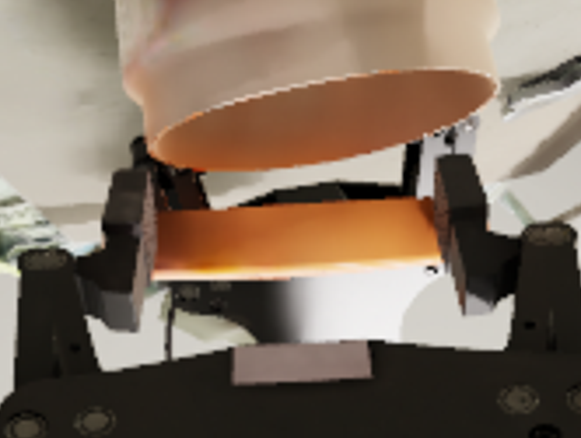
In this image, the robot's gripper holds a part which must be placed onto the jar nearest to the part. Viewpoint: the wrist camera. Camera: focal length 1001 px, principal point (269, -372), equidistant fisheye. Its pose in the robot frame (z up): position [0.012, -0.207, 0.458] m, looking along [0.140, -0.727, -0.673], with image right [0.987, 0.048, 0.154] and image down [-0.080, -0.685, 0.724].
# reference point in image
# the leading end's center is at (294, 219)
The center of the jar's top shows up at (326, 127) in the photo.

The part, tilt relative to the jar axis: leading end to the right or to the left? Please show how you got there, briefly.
Leading end at (294, 219)
10 mm back along its center line: (297, 259)
If it were straight, that would be at (301, 258)
The difference has a component of 4.8 px to the left
At about 4.3 px/mm, that's 4.8 / 4.3 = 1.1 mm
Its back end leans asin(1.1 / 10) = 6° that way, so its leading end points to the right
So: Right
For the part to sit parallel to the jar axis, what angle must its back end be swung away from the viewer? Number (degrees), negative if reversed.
-5
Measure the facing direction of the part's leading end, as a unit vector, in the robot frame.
[0.10, 0.10, -0.99]
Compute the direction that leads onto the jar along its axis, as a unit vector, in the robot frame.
[0.00, 0.00, -1.00]
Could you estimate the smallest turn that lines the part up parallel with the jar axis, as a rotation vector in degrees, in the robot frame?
[-6, 6, 0]
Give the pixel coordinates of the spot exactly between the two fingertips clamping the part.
(294, 206)
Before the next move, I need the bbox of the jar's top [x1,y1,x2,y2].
[150, 66, 502, 171]
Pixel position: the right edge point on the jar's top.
(500, 91)
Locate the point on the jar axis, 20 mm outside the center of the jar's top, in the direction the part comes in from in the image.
(341, 208)
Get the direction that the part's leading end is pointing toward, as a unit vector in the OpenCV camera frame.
[-0.05, -0.79, 0.61]
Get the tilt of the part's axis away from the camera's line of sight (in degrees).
86°
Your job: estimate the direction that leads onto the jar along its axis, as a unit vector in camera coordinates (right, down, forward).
[-0.15, -0.72, 0.67]
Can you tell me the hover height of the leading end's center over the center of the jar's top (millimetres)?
18.8 mm
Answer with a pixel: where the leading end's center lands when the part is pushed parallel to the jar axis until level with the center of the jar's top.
(282, 146)
